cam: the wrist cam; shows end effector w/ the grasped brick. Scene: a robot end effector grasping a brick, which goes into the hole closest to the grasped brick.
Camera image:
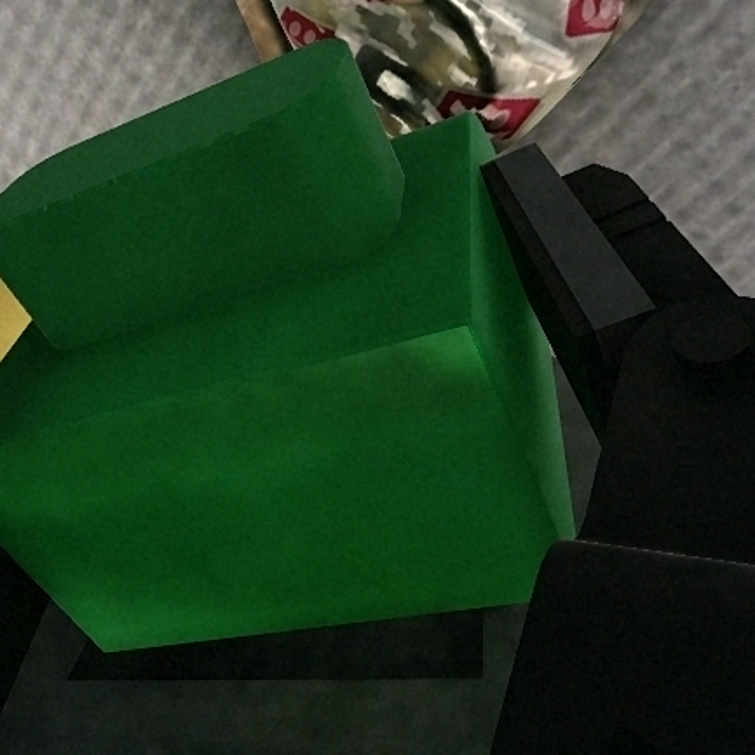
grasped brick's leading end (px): [344, 445]
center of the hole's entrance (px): [300, 523]
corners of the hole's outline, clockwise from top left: [194, 432], [485, 398], [482, 678], [66, 680]
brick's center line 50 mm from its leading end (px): [177, 158]
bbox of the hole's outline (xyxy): [66, 398, 485, 680]
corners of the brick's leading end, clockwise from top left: [217, 365], [540, 276], [585, 595], [102, 653]
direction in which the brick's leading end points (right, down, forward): [0.42, 0.77, 0.48]
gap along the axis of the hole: 25 mm
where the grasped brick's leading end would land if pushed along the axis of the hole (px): [384, 562]
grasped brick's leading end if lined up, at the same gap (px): [258, 415]

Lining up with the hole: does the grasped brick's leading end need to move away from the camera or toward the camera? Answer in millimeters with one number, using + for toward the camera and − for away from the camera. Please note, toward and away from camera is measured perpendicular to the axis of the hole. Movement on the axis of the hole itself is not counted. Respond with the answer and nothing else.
-16

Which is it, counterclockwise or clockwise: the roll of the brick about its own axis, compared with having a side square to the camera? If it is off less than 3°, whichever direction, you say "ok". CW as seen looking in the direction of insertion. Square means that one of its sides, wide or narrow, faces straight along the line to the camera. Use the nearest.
clockwise

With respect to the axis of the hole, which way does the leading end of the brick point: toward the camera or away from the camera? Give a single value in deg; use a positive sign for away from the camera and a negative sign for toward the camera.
+3

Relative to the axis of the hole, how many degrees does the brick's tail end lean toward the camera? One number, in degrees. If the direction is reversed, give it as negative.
+3

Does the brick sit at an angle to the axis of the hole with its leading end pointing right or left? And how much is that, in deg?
right, 9°

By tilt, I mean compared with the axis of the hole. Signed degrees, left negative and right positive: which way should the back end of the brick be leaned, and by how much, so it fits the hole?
+9°
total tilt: 10°
